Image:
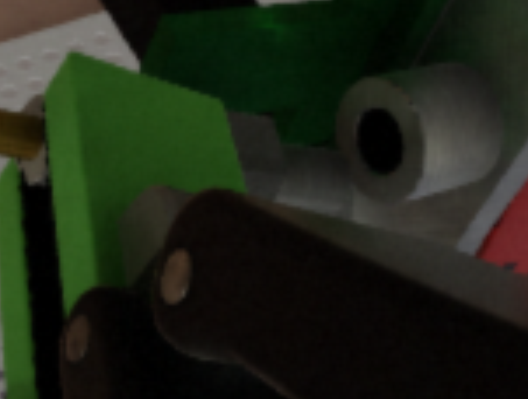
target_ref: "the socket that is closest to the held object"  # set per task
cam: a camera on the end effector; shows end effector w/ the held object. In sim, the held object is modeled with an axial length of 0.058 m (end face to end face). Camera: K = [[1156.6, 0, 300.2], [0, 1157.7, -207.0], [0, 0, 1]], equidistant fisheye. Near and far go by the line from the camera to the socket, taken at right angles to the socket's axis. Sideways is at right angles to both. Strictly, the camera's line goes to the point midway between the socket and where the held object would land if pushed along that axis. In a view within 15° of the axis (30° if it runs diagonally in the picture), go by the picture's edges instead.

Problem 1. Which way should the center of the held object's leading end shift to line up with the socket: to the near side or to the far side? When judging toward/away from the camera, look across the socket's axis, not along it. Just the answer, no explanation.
near side
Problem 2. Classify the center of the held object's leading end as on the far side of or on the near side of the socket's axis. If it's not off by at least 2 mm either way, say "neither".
far side
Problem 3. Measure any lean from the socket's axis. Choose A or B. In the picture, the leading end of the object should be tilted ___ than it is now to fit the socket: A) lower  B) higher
B
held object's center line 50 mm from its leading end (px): (40, 139)
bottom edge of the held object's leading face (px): (332, 213)
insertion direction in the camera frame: [0.78, 0.04, 0.62]
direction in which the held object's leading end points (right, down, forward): [0.77, 0.30, 0.57]
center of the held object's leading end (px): (331, 182)
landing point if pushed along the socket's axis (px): (353, 177)
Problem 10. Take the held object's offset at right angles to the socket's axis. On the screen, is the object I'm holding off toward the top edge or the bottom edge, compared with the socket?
bottom
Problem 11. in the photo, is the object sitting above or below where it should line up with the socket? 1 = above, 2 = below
2
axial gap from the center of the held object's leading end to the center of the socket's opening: 4 mm
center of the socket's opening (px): (378, 141)
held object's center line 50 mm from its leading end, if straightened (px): (35, 237)
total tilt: 15.0 degrees
